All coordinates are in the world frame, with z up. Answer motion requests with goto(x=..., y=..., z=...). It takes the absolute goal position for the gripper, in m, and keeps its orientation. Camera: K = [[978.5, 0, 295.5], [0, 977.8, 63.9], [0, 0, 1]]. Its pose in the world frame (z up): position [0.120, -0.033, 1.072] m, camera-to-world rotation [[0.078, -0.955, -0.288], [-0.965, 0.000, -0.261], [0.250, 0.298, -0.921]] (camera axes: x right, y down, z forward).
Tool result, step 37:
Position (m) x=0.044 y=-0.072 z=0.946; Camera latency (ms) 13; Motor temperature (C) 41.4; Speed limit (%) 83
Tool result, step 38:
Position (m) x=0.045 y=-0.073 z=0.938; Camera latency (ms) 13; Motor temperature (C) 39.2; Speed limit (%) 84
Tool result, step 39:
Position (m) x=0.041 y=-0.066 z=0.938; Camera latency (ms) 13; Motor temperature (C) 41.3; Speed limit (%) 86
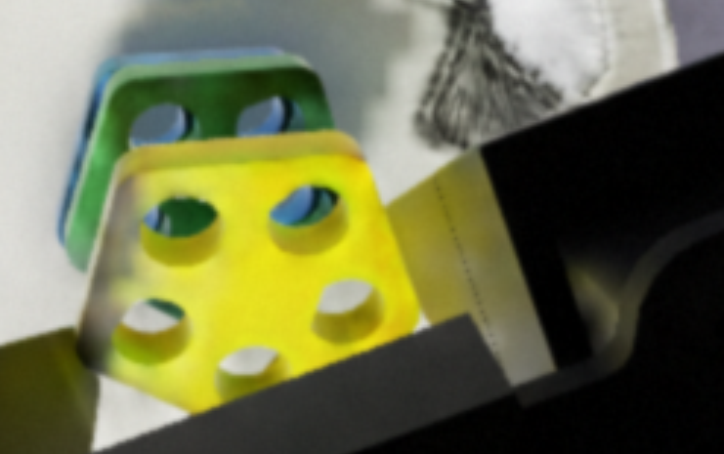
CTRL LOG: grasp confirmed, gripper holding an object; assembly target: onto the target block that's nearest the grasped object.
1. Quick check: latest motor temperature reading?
41.3 C
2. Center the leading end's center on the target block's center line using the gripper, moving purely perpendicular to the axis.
goto(x=0.044, y=-0.065, z=0.938)
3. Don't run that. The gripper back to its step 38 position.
goto(x=0.045, y=-0.073, z=0.938)
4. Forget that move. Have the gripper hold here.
goto(x=0.041, y=-0.066, z=0.938)
